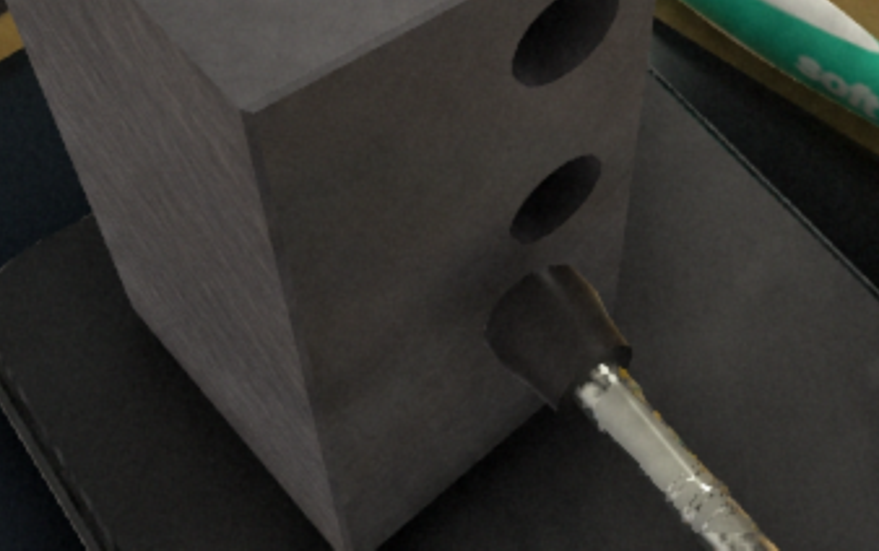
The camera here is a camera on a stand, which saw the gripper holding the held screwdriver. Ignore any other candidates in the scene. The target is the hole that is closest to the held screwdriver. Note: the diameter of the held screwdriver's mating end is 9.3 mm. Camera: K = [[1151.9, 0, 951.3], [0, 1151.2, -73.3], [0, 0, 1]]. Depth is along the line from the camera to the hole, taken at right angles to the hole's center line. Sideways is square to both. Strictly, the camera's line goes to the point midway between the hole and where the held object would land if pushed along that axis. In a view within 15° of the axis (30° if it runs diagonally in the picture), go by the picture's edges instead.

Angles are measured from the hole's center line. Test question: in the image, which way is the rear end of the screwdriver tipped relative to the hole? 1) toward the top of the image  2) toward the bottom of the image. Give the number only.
2
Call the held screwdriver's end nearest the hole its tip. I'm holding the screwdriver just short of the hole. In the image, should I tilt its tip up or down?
Down
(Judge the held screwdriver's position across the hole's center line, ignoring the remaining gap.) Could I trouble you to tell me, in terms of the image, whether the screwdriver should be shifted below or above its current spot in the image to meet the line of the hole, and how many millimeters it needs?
Above, 8 mm
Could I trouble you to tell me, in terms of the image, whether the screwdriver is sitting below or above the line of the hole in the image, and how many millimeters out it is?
Below, 8 mm
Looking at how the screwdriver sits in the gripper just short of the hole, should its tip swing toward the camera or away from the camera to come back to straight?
Its tip should swing 6.2° toward the camera.
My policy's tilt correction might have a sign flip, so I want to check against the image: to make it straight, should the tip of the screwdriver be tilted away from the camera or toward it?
The tip should be tilted toward the camera.
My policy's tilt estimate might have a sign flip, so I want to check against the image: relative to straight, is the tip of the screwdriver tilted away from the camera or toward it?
The tip is tilted away from the camera.
